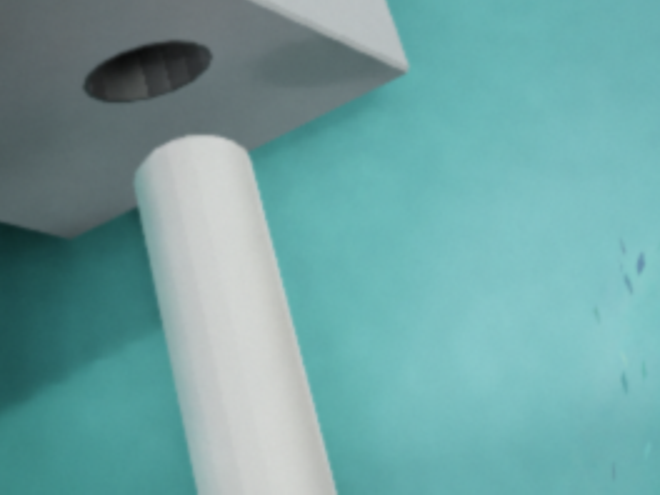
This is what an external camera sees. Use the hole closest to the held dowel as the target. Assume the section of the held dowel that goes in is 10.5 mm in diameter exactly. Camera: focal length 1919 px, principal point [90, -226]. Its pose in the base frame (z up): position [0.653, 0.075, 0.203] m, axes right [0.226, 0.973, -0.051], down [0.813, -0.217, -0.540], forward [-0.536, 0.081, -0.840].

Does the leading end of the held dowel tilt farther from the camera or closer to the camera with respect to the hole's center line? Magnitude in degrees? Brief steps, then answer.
If it were straight, the held dowel would be seen about 69° from end-on
It's seen about 58° from end-on
Its rear end leans 69 - 58 = 11° closer to the camera, so its leading end points farther from the camera
So: Farther, 11°

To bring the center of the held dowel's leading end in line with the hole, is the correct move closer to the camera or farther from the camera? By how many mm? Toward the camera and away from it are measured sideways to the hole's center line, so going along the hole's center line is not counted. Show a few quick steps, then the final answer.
Leading end at [189, 162], hole at [147, 72]
Gap along the axis ≈ 9.4 mm
Pushed straight in, it lands at [164, 69]
Its miss has a component of 1.5 px farther from the camera
Scale that way ≈ 4.36 px/mm
Offset = 1.5 / 4.36 = 0.3 mm
So: Closer, 0.3 mm

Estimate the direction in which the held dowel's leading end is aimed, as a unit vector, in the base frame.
[-0.98, 0.05, -0.20]

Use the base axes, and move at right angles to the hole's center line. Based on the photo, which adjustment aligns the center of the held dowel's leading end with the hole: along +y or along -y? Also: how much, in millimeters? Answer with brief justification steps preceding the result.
Move right ≈ -1.5 mm, along [0.00, 1.00, 0.09]
Move farther from the camera ≈ -0.3 mm, along [0.00, 0.09, -1.00]
y: -1.5 × 1.0 + -0.3 × 0.09 = -1.5 mm
So: -y, 1.5 mm

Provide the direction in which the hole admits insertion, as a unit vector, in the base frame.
[-1.00, 0.00, 0.00]

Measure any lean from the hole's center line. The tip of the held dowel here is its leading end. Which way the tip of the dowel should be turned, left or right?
It should be turned to the left.

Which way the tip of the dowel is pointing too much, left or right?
It points too much to the right.
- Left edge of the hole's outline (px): [88, 88]
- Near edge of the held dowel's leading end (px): [181, 130]
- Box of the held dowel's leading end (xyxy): [131, 128, 248, 195]
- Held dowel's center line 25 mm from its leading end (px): [250, 423]
